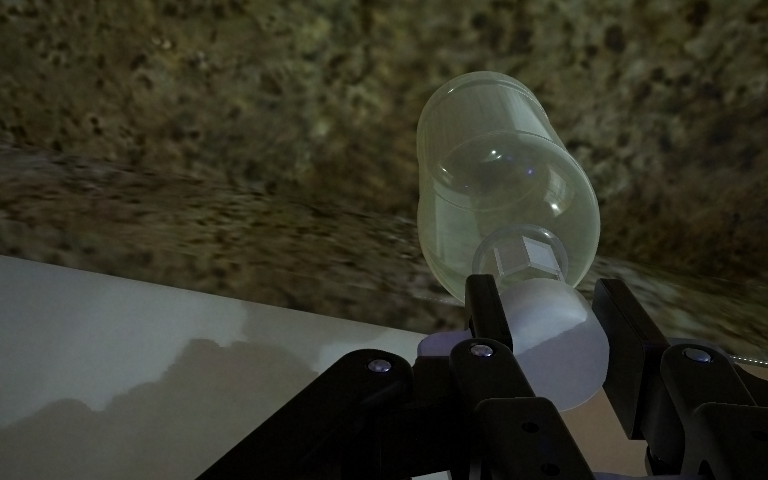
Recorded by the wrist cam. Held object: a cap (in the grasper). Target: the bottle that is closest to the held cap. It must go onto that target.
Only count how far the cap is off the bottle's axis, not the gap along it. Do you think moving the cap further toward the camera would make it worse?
No

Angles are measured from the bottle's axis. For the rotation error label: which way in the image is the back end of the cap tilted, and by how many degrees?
Right, 2°

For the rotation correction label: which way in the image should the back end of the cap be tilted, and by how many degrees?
Left, 2°

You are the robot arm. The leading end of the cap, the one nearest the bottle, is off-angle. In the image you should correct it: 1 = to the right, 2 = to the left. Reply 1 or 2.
1

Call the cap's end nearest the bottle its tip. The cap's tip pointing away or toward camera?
away
